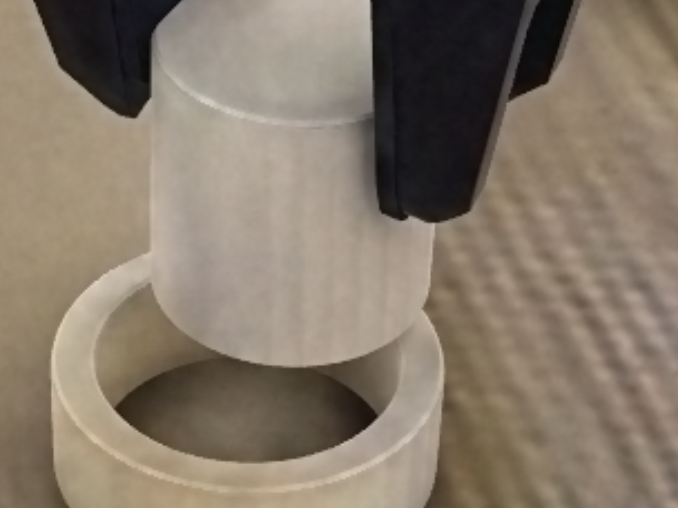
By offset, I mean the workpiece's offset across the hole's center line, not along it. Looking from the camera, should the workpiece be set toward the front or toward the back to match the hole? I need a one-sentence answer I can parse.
It should be set toward the front.
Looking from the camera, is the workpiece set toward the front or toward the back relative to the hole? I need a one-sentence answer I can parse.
It is set toward the back.
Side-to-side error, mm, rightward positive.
4.1 mm
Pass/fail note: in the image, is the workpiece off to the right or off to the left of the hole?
Off to the right
